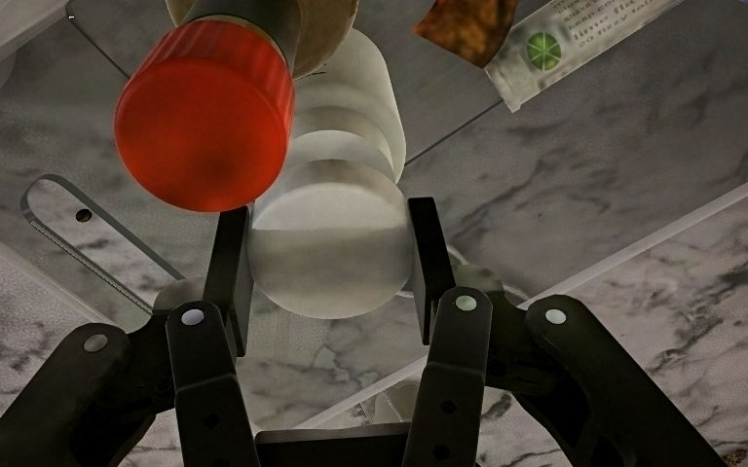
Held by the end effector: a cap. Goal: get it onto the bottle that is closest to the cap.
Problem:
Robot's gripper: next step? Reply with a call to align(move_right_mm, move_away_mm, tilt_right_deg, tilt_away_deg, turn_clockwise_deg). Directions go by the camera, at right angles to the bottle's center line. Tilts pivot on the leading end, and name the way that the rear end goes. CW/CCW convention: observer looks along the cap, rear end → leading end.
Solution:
align(0.0, -3.3, 0, 0, 0)
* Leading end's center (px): [331, 229]
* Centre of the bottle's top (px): [330, 190]
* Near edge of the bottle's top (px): [330, 129]
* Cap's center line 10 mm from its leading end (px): [331, 249]
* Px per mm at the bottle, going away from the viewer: 2.8
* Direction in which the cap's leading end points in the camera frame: [-0.07, -0.57, 0.82]
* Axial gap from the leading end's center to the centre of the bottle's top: 1.70 cm
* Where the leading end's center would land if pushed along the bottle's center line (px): [331, 198]
